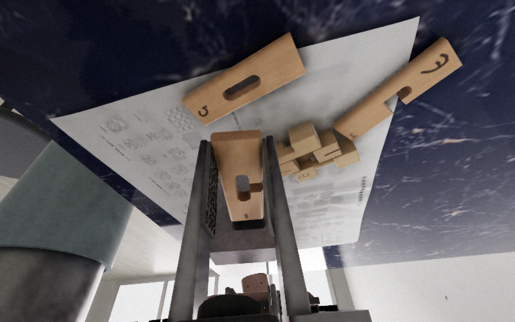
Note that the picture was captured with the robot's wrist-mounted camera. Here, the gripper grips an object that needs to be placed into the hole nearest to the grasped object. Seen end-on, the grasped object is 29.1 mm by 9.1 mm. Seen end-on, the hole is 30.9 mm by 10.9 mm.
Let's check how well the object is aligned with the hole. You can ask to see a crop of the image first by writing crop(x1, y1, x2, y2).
crop(160, 110, 310, 260)
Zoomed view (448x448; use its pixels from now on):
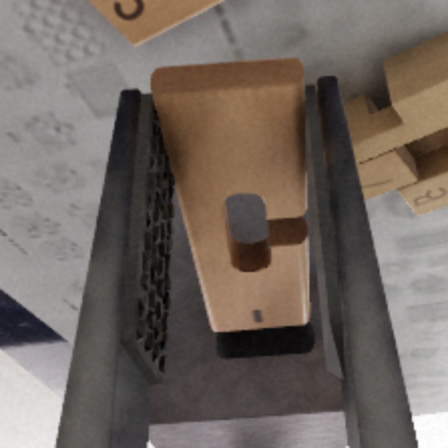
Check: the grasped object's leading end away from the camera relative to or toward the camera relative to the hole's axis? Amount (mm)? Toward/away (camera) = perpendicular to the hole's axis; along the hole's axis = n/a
0 mm
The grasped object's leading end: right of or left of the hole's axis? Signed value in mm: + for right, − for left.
0
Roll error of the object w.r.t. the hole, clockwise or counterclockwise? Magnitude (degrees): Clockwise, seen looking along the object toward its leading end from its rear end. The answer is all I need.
2 degrees counterclockwise
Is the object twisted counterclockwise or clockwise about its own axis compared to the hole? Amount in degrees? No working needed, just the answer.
2 degrees counterclockwise
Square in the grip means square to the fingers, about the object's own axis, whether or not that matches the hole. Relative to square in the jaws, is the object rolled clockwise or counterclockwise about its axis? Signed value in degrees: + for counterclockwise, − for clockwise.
1
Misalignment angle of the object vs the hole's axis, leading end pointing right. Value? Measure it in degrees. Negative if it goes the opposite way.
-2
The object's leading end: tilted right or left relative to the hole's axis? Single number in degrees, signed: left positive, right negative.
2
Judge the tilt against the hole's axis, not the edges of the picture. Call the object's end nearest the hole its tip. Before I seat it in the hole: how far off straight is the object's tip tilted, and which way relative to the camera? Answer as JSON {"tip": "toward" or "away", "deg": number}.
{"tip": "toward", "deg": 3}
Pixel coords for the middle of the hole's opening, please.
[265, 339]
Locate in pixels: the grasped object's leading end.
[259, 315]
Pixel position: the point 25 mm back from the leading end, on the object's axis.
[253, 267]
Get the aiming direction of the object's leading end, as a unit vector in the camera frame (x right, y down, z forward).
[0.03, 0.70, 0.72]
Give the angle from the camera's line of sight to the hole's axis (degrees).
25
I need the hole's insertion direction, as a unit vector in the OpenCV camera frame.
[0.06, 0.65, 0.76]
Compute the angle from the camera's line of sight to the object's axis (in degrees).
30
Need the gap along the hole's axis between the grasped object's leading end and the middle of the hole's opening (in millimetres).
17
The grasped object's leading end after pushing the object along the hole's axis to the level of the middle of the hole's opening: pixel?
[265, 340]
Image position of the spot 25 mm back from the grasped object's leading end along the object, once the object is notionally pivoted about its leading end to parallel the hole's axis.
[251, 272]
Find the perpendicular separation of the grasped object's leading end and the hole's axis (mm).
0
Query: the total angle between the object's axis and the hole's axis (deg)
4
